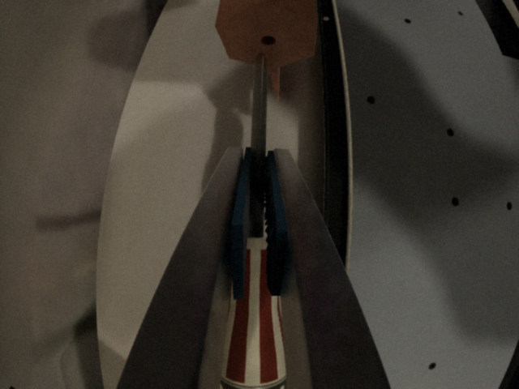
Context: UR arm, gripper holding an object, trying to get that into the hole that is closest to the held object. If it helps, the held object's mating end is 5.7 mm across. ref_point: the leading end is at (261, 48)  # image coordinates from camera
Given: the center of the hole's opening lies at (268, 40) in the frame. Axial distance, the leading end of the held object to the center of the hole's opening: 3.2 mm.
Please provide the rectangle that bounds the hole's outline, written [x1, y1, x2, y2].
[260, 36, 275, 44]
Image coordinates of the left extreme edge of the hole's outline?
(260, 40)
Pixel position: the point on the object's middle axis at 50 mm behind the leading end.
(257, 156)
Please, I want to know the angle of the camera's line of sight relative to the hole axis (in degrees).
49°
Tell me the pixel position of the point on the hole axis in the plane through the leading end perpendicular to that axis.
(268, 45)
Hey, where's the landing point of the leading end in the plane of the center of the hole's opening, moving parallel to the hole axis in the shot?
(261, 43)
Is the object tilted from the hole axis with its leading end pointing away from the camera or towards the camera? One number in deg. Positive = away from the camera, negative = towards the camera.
0
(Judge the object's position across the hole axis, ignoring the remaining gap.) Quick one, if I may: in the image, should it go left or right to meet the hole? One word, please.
right
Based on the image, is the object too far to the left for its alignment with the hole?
Yes
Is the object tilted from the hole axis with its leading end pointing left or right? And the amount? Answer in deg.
0°
